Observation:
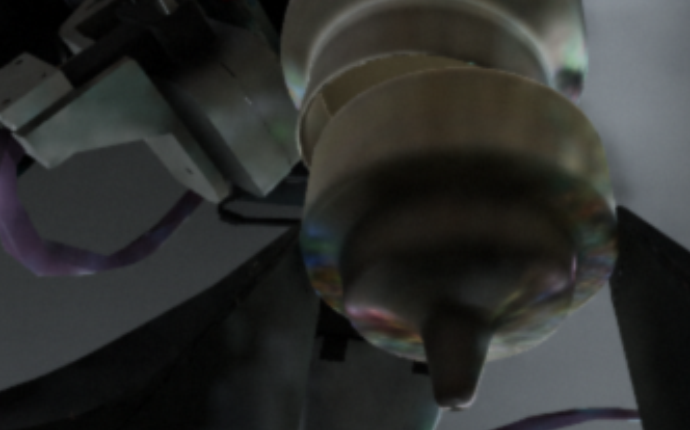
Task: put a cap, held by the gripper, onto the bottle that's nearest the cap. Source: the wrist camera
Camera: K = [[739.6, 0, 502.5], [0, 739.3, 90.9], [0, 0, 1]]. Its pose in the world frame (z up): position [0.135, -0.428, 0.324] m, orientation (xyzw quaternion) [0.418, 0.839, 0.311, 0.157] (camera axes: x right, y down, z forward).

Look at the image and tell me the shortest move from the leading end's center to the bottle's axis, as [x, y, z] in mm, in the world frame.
[2.5, -7.3, 0.0]
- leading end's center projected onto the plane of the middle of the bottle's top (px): x=461, y=160
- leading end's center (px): x=460, y=177
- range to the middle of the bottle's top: 15.3 cm
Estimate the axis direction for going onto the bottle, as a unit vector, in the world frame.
[0.00, 0.00, -1.00]
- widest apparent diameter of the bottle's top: 259 px
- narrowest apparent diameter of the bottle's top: 180 px
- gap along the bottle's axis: 4.7 mm
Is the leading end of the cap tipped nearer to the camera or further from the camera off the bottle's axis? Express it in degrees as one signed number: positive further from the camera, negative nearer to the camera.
-0.4
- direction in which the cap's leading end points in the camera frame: [-0.05, -0.66, 0.75]
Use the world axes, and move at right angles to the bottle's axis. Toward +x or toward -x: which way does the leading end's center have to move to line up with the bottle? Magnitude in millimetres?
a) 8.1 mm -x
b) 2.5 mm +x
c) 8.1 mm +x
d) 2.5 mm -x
b
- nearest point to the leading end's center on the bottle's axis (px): x=423, y=168
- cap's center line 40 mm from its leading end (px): x=462, y=361
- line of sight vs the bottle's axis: 45.8°
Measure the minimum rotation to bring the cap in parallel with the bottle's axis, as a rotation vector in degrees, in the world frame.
[3, 1, 0]
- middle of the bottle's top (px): x=425, y=151
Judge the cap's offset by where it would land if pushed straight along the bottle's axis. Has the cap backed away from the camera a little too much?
Yes
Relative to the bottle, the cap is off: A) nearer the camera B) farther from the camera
B
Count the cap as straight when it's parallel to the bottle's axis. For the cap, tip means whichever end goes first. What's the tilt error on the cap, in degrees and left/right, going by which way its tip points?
3.2° left
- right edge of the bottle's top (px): x=553, y=162
